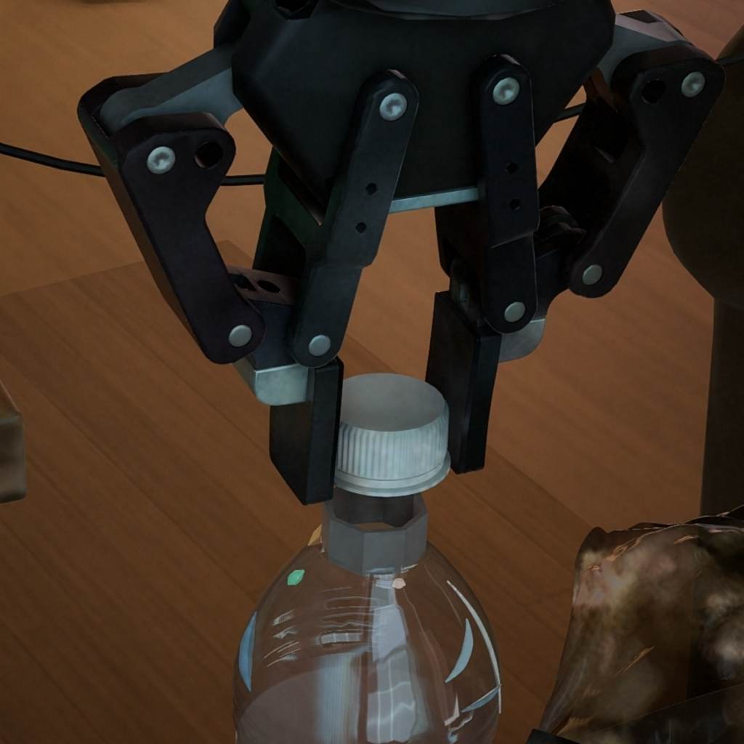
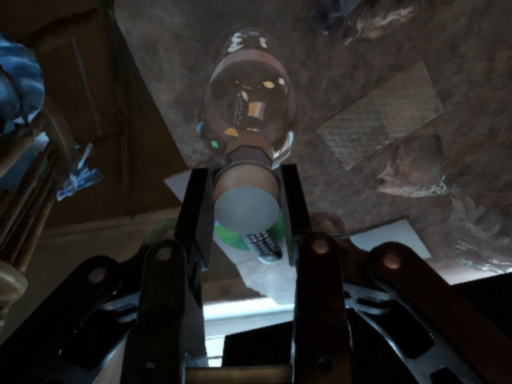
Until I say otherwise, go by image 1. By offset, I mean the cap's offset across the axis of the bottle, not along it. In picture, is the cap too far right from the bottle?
Yes
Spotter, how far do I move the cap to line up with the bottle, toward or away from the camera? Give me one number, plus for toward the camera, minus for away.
-3 mm
